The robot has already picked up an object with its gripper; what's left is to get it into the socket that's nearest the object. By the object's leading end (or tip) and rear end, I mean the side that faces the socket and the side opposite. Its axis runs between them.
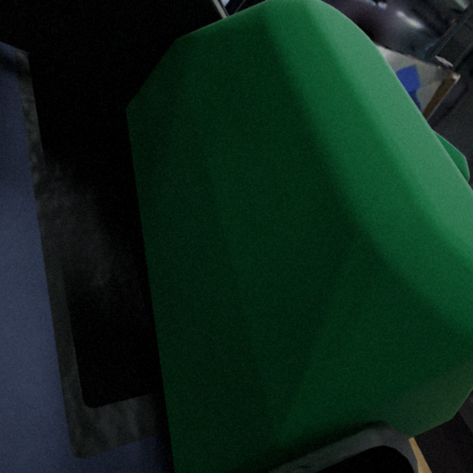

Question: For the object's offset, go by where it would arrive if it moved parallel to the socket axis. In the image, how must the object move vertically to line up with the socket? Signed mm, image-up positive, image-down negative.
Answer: +19 mm
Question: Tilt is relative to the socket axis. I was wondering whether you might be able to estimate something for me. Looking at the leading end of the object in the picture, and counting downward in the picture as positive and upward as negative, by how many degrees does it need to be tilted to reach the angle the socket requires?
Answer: -5°
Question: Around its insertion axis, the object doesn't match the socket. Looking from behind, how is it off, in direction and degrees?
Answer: Clockwise by 9°
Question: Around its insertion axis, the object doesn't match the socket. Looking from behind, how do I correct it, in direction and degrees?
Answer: Counter-clockwise by 9°
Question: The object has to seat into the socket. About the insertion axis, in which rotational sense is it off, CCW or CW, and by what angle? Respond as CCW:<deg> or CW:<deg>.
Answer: CW:9
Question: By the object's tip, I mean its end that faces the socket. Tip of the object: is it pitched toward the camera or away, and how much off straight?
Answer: Away, 3°
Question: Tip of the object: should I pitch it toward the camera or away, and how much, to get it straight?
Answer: Toward, 3°
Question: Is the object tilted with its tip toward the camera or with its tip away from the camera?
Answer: It's tilted 3° with its tip away from the camera.
